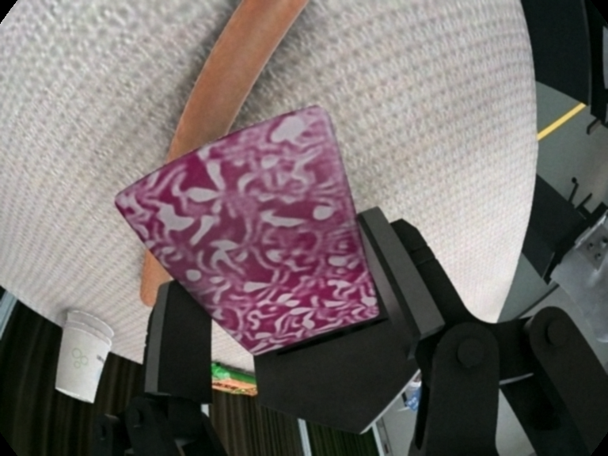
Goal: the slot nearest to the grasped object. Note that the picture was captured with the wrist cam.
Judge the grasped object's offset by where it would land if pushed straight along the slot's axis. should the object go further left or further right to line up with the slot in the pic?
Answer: further right
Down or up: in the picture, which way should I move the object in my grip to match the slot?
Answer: up
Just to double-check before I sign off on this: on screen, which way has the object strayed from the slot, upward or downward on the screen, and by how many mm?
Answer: Downward, 5.9 mm
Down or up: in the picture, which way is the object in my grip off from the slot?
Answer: down
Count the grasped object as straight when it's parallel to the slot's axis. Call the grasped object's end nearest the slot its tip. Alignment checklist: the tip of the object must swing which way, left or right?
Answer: left
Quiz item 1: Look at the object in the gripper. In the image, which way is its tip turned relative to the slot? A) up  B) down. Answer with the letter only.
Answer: B
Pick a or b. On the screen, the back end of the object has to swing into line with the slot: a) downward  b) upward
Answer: a
